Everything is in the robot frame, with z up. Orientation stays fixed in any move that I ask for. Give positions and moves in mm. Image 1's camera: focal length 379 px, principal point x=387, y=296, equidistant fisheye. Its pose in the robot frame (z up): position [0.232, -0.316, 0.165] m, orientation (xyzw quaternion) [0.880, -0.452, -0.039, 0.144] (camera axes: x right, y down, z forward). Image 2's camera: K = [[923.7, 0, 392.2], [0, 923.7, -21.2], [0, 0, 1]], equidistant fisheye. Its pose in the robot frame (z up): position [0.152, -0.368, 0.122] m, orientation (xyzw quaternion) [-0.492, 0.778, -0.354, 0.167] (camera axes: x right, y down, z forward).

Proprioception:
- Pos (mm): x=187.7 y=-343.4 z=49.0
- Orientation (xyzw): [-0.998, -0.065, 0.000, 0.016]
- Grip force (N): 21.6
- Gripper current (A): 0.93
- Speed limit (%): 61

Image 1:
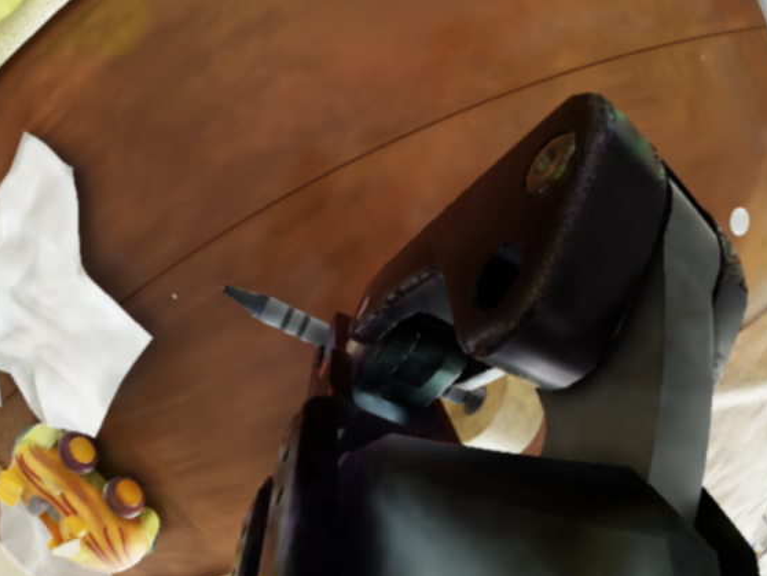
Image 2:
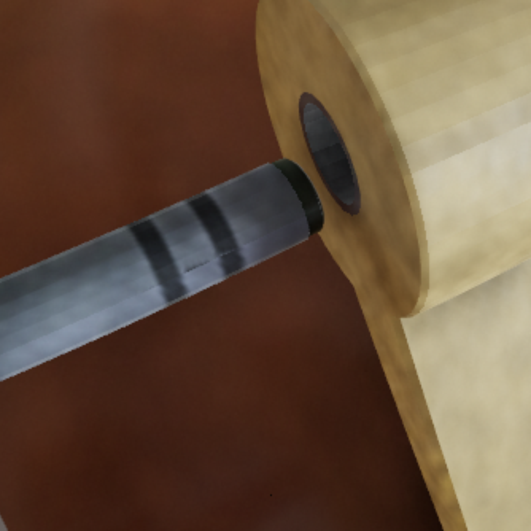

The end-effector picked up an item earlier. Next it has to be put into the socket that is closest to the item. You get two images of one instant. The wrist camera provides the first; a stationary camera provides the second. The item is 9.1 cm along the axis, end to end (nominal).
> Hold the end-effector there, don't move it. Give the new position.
x=187.7 y=-343.4 z=49.0
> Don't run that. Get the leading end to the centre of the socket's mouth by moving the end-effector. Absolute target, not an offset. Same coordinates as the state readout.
x=189.2 y=-346.3 z=51.5
